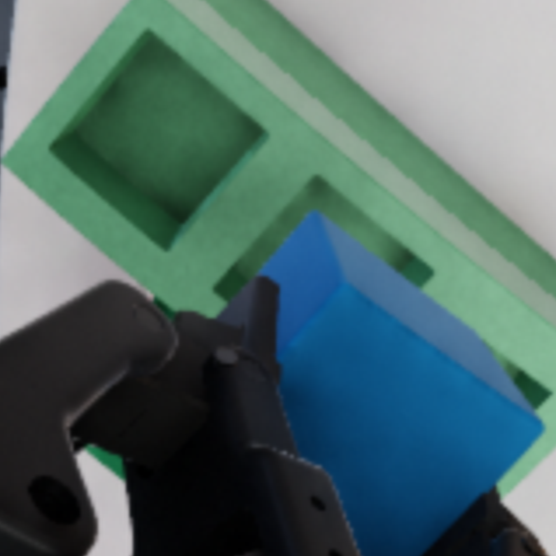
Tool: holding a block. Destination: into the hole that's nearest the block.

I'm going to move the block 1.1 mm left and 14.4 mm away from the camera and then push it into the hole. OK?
Not yet. Swing the block's tail end 7° left, pivoting on its leading end. Then make that move, and guide it straight in.
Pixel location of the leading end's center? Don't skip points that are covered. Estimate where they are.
(325, 355)
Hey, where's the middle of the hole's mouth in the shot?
(323, 282)
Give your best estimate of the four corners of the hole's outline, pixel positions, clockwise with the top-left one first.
(316, 172), (437, 272), (330, 382), (210, 289)
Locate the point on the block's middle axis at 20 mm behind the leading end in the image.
(337, 393)
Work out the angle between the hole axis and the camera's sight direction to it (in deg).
21
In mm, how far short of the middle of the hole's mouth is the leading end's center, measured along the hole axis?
Hard to tell at this size: roughly 68 to 98 mm. A closer look would help.
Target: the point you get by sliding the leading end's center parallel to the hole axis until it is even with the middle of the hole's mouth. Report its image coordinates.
(328, 239)
